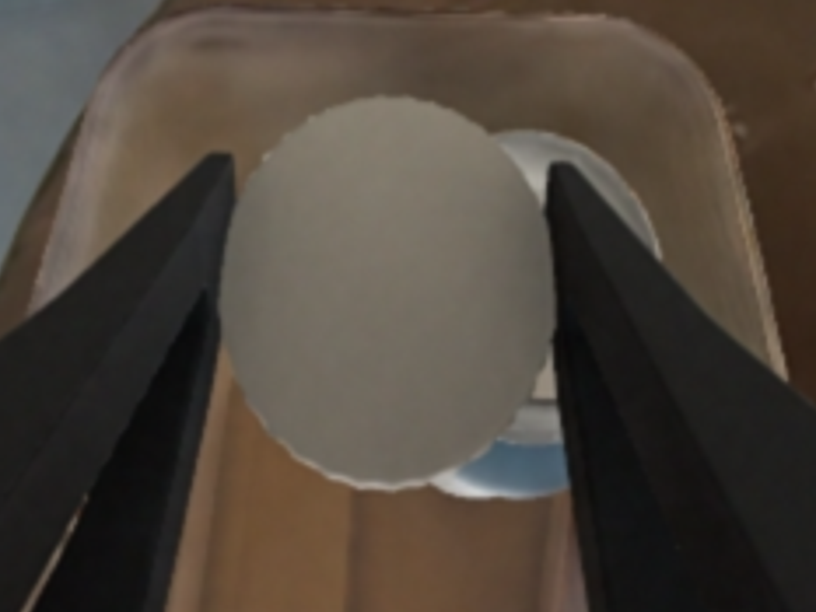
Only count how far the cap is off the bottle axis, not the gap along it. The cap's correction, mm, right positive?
20 mm
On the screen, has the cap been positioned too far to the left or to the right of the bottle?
It has been positioned too far to the left.
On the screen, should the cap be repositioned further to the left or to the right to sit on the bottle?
It should be repositioned further to the right.
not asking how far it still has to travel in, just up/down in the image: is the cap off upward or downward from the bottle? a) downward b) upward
a
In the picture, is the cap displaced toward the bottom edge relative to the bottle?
Yes
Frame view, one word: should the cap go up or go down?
up
